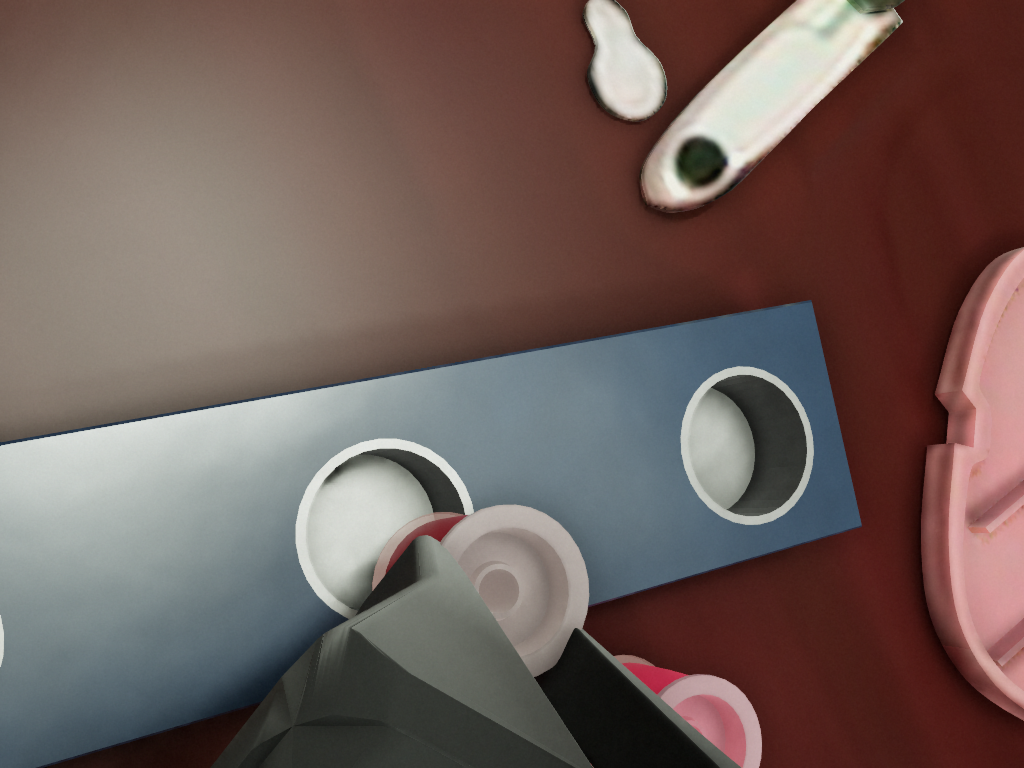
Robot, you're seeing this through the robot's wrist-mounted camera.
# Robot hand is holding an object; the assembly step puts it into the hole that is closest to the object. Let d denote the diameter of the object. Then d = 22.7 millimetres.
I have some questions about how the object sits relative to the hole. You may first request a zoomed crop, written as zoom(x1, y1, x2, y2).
zoom(180, 298, 650, 768)
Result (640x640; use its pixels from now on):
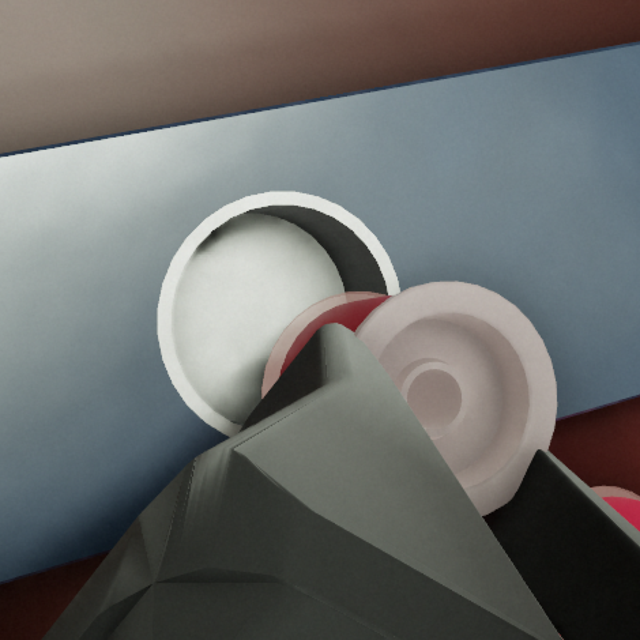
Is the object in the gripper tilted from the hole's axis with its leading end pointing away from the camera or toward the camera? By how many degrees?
0.0 degrees
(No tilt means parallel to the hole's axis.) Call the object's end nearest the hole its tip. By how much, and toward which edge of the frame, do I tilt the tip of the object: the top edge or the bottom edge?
1.8° toward the top edge
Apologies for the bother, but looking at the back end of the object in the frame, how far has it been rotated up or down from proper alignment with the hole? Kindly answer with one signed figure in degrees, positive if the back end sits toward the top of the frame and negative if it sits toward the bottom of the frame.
+1.8°
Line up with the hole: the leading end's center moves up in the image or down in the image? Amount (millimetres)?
up, 7.4 mm
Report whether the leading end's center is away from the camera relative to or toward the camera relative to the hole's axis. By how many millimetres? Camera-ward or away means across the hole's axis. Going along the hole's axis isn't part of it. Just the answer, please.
away, 9.3 mm
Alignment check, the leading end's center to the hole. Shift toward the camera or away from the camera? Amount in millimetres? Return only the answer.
toward, 9.3 mm
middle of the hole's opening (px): (284, 317)
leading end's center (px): (357, 392)
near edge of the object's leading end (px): (260, 382)
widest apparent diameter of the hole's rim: 229 px
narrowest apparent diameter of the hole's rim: 217 px
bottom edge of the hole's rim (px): (269, 432)
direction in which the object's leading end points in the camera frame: [-0.38, 0.15, 0.91]
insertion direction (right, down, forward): [-0.38, 0.12, 0.92]
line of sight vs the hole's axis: 15.6 degrees
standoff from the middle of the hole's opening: 1.4 mm
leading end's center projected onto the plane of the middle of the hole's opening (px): (353, 392)
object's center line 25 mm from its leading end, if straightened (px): (440, 407)
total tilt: 1.8 degrees
